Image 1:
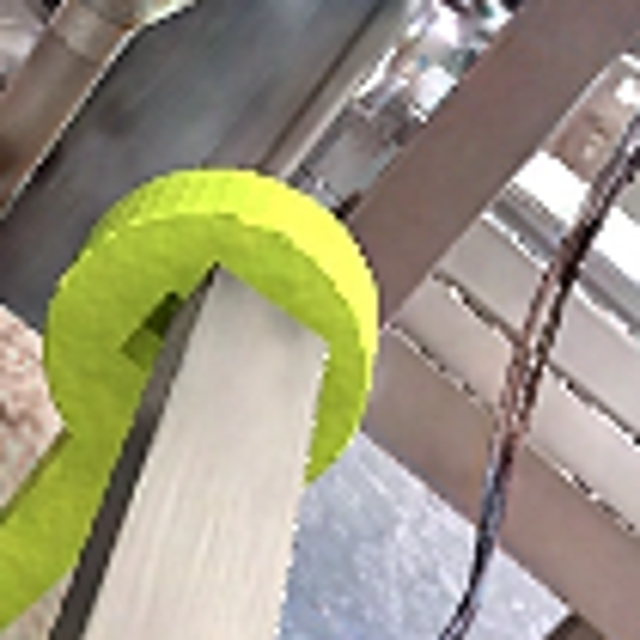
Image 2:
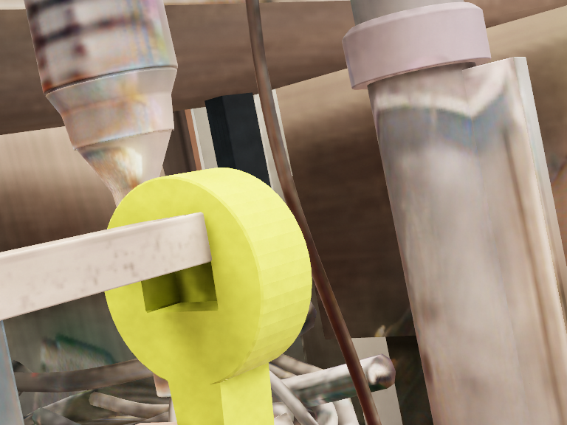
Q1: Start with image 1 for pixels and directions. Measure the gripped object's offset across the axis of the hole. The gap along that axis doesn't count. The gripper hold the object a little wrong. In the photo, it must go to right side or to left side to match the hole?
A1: Left side
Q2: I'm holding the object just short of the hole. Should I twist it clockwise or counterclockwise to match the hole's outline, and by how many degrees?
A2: Clockwise, 3 degrees.
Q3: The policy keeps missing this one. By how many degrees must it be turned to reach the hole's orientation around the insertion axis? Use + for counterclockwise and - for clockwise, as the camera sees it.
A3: -3°
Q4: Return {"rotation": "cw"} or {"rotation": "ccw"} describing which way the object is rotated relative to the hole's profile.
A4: {"rotation": "ccw"}
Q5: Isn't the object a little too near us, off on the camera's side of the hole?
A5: Yes
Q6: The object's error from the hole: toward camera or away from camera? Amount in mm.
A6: Toward camera, 11 mm.
